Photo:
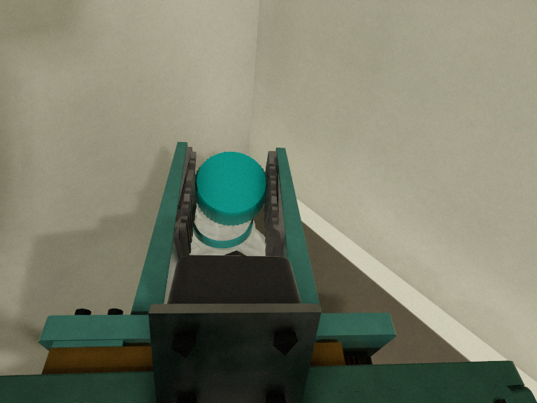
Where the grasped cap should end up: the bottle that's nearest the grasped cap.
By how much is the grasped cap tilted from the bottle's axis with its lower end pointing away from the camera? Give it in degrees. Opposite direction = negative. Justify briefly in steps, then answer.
Lower end at (230, 193)
10 mm back along its center line: (231, 183)
If it were straight, that would be at (231, 176)
The difference has a component of 5.2 px toward the camera
At about 1.57 px/mm, that's 5.2 / 1.57 = 3.3 mm
Its tail end leans asin(3.3 / 10) = 19° that way, so its lower end points away from the camera
Answer: +19
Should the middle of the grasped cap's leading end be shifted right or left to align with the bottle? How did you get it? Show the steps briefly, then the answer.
Lower end at (230, 193), bottle at (222, 202)
Gap along the axis ≈ 6.4 mm
Pushed straight on, it lands at (230, 202)
Its miss has a component of 7.8 px right
Scale that way ≈ 2.14 px/mm
Offset = 7.8 / 2.14 = 3.6 mm
Answer: Left
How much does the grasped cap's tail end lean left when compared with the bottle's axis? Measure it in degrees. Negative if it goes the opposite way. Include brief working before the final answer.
Lower end at (230, 193)
10 mm back along its center line: (231, 183)
If it were straight, that would be at (231, 176)
The difference has a component of 0.3 px right
At about 2.32 px/mm, that's 0.3 / 2.32 = 0.1 mm
Its tail end leans asin(0.1 / 10) = 1° that way, so its lower end points left
Answer: -1
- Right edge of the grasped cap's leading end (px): (265, 193)
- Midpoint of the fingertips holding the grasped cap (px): (231, 166)
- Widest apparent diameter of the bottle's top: 60 px
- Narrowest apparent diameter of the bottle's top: 43 px
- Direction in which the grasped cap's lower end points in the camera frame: [-0.13, 0.41, 0.90]
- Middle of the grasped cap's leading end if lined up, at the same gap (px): (222, 193)
